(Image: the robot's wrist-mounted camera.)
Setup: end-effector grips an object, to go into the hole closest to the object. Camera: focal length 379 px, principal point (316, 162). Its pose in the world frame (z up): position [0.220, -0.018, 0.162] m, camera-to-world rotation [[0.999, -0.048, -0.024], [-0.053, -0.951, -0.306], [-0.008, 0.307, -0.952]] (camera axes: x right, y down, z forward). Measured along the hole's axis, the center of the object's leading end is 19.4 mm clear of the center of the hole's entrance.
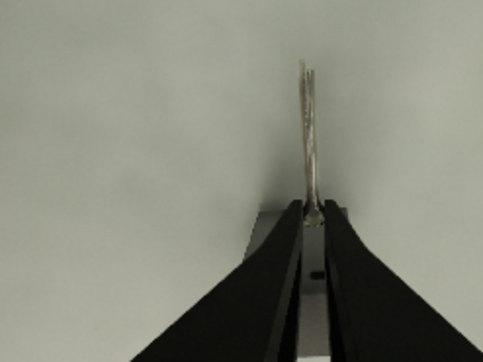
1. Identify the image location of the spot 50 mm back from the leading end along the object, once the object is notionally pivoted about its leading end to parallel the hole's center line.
(303, 60)

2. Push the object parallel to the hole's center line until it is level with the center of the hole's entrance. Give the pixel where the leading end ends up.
(317, 278)

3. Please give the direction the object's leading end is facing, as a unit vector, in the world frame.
[-0.02, -0.97, -0.25]

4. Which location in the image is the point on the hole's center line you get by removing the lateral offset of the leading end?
(319, 222)

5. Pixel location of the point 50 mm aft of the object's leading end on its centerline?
(306, 69)

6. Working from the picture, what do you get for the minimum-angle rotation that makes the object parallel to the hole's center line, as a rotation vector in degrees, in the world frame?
[-14, 0, 1]

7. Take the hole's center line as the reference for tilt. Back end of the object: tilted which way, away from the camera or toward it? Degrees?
Toward the camera, 14°

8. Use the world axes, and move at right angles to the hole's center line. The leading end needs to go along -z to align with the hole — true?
yes

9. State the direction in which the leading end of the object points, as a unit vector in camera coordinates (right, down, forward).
[0.03, 0.85, 0.53]

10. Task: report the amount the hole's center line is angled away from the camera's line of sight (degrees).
56°

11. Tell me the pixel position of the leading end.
(314, 225)

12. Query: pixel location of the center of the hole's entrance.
(322, 274)

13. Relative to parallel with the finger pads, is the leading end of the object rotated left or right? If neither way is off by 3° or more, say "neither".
neither
